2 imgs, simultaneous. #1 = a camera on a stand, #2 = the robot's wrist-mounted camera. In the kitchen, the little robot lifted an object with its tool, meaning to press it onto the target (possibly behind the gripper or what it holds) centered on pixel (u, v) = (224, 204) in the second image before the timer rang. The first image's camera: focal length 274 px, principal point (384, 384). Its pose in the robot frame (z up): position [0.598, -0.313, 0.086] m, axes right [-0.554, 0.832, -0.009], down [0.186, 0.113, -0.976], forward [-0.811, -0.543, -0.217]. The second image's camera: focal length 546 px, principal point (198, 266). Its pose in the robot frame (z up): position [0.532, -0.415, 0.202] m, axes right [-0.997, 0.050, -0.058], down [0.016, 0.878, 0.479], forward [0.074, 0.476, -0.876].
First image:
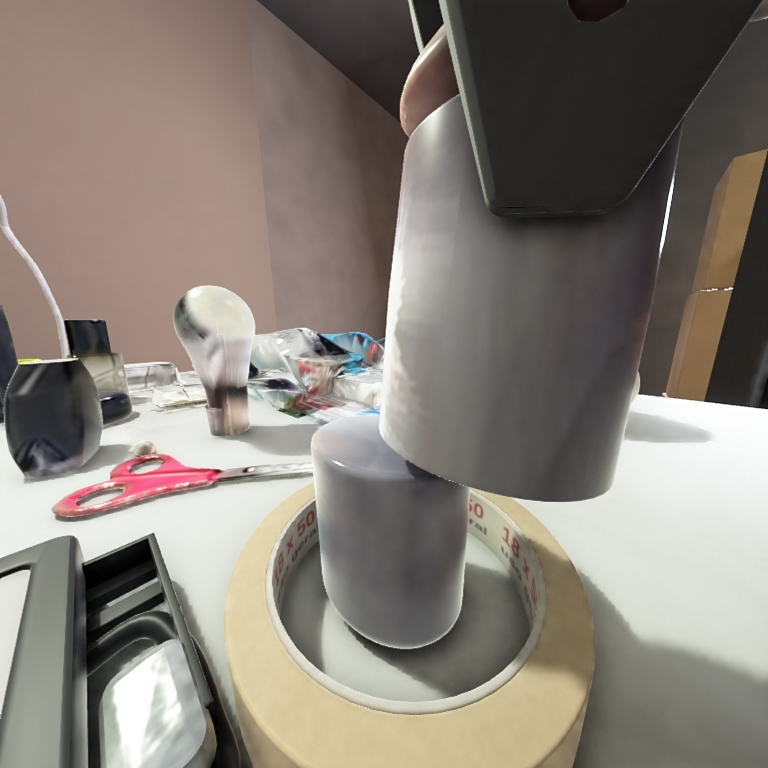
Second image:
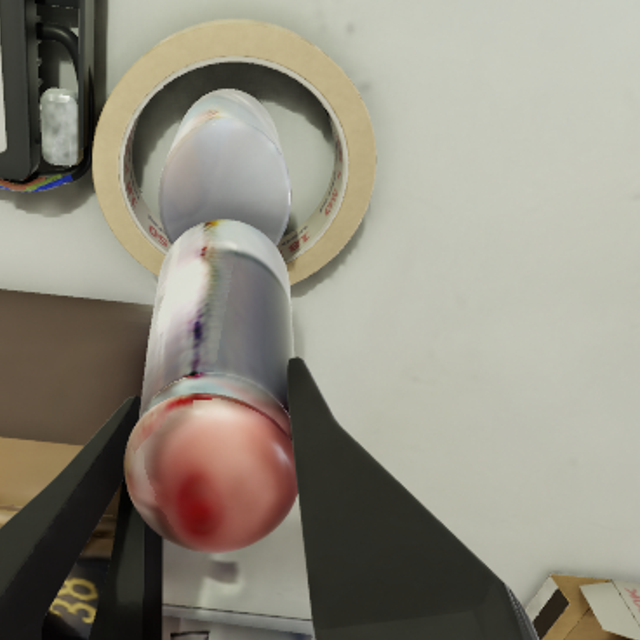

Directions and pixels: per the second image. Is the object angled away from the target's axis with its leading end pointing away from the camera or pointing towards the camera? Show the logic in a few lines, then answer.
If it were straight, the object would be seen about 31° from end-on
It's seen about 35° from end-on
Its rear end leans 35 - 31 = 4° away from the camera, so its leading end points towards the camera
Answer: Towards
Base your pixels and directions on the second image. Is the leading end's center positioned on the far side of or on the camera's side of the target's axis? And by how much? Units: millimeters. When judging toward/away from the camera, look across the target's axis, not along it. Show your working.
The second image: leading end at (223, 291), target at (224, 204)
The first image: leading end at (477, 439), target at (386, 437)
Let g be the gap along the axis, d the offset away from the second image's camera, and s the offset to the right in the second image
s ≈ 0.8 mm
In the second image it looks 26.3 mm out along the axis: 0.38 g + 0.93 d - 0.01 s = 26.3
In the first image it looks -0.7 mm out along the axis: 0.92 g - 0.24 d + 0.32 s = -0.7
Solving: g = 5.7 mm, d = 25.9 mm
Answer: Far side, 25.9 mm
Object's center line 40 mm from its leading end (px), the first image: (503, 254)
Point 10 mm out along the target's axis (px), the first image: (386, 404)
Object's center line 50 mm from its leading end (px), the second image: (218, 417)
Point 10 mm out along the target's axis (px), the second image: (223, 218)
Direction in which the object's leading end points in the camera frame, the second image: [0.06, -0.54, 0.84]
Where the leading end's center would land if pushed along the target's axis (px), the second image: (223, 282)
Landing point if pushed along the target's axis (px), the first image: (476, 462)
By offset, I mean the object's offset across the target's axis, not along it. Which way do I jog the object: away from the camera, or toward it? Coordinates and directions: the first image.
away
